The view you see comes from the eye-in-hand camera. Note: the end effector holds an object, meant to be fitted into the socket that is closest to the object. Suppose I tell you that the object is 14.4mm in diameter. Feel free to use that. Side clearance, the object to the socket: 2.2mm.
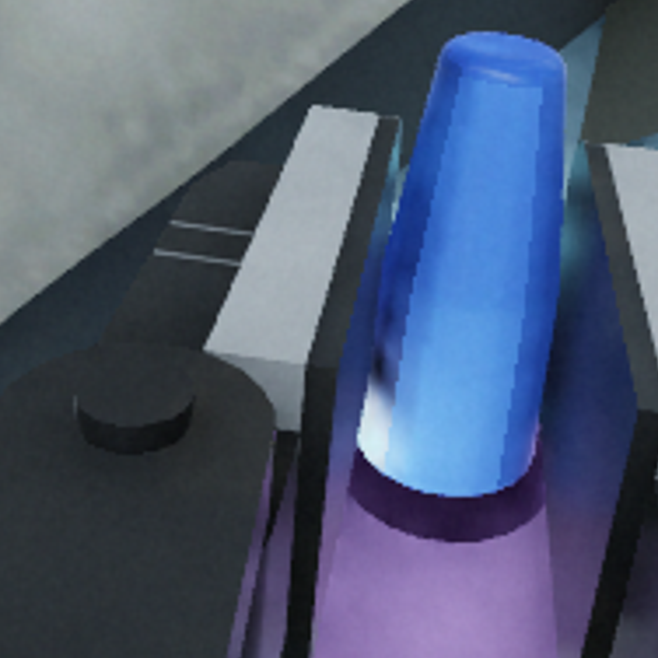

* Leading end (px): [444, 443]
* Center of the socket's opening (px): [444, 457]
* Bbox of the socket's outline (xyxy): [333, 383, 553, 543]
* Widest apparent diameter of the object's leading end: 179 px
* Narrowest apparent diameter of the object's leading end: 103 px
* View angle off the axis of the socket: 46.2 deg
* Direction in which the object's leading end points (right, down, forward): [-0.12, 0.90, 0.41]
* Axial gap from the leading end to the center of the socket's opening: 4.0 mm
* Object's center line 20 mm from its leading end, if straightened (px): [480, 241]
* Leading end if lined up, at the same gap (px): [450, 422]
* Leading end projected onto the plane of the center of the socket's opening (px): [438, 478]
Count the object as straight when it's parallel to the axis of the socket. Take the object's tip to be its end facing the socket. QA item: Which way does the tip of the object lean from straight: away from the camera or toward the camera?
The tip leans 8.4° toward the camera.
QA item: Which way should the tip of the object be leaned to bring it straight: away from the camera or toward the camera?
The tip should be leaned 8.4° away from the camera.
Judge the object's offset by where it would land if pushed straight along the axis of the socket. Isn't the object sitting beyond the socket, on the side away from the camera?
No
